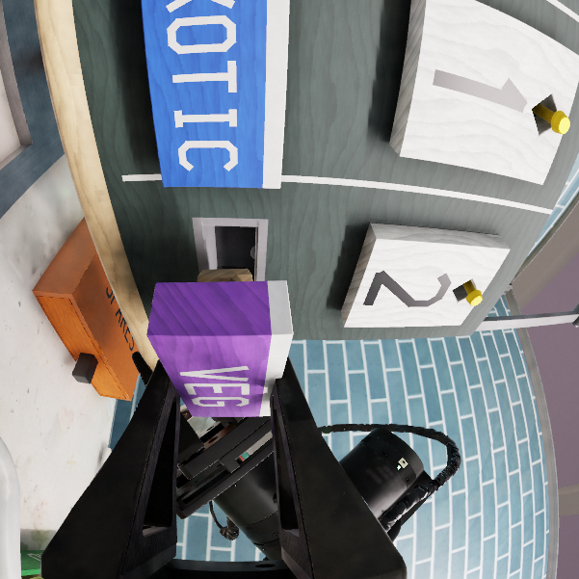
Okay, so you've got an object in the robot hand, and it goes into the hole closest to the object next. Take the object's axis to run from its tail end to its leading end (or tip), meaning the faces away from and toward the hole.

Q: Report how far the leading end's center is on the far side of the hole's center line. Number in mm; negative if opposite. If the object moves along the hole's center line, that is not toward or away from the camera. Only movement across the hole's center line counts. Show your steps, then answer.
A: Leading end at [227, 300], hole at [231, 267]
Gap along the axis ≈ 16.2 mm
Pushed straight in, it lands at [231, 270]
Its miss has a component of 3.2 px further from the camera
Scale that way ≈ 1.71 px/mm
Offset = 3.2 / 1.71 = 1.9 mm
So: +1.9
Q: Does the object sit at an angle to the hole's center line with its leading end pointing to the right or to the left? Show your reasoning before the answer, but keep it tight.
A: Leading end at [227, 300]
30 mm back along its center line: [226, 373]
If it were straight, that would be at [219, 369]
The difference has a component of 7.6 px to the right
At about 3.03 px/mm, that's 7.6 / 3.03 = 2.5 mm
Its tail end leans asin(2.5 / 30) = 5° that way, so its leading end points to the left
So: left
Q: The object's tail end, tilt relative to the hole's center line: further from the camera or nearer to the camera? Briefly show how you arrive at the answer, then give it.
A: If it were straight, the object would be seen about 50° from end-on
It's seen about 55° from end-on
Its tail end leans 55 - 50 = 5° further from the camera, so its leading end points nearer to the camera
So: further
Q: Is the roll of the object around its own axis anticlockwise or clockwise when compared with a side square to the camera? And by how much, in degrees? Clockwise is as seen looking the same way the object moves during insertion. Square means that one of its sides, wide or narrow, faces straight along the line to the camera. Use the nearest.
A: anticlockwise, 3°
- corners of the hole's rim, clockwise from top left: [203, 226], [257, 227], [254, 301], [210, 299]
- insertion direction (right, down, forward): [0.06, -0.68, 0.73]
